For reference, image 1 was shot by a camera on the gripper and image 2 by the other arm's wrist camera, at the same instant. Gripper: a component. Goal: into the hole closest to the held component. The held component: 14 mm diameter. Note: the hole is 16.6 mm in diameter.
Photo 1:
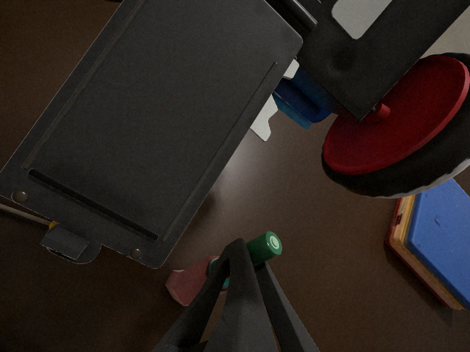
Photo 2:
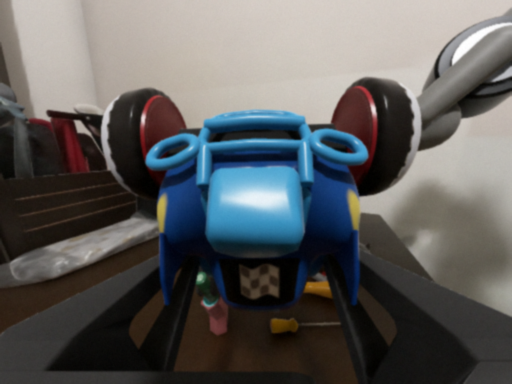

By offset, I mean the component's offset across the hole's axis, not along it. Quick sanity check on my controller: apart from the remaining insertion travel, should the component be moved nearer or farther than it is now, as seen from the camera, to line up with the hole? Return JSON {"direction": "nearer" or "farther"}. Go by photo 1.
{"direction": "farther"}

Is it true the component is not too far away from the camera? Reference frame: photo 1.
Yes

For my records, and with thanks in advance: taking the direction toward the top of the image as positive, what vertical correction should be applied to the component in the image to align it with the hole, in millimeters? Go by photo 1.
-2 mm

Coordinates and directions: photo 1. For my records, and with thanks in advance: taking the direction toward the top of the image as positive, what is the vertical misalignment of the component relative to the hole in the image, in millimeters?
+2 mm

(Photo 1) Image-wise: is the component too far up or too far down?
Too far up
